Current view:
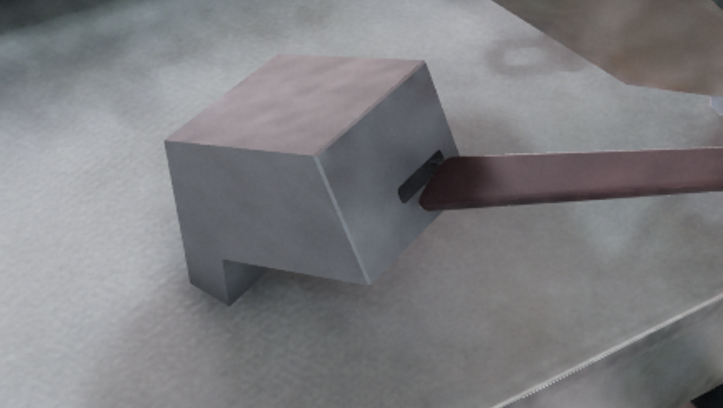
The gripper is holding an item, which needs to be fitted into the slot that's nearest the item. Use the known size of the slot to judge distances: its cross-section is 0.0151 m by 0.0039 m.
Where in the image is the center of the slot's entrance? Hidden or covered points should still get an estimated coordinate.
[421, 176]
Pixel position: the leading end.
[430, 184]
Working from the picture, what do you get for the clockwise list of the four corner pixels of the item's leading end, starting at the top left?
[441, 156], [448, 165], [419, 212], [412, 203]
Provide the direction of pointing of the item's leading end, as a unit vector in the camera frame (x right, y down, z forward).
[-0.80, 0.06, 0.60]
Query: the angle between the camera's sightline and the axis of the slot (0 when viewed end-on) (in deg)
49
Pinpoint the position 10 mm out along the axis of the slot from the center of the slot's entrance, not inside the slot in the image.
[460, 180]
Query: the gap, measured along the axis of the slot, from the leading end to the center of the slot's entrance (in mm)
3.7
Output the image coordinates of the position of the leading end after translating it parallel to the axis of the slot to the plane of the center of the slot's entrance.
[416, 182]
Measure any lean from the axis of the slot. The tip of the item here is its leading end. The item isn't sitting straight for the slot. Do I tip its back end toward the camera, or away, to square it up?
Away
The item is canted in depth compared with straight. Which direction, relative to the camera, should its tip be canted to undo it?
Toward the camera
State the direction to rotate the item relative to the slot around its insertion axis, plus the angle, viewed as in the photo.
clockwise, 12°
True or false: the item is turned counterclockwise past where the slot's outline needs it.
True
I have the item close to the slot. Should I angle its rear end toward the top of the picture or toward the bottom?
Bottom
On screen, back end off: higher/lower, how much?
Higher, 7°
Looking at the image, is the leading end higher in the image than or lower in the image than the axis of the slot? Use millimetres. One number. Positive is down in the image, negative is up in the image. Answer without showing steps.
1.3
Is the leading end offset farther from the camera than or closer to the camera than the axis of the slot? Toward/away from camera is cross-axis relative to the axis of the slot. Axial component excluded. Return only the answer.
closer
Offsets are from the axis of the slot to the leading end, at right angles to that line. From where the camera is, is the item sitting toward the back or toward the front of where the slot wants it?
front
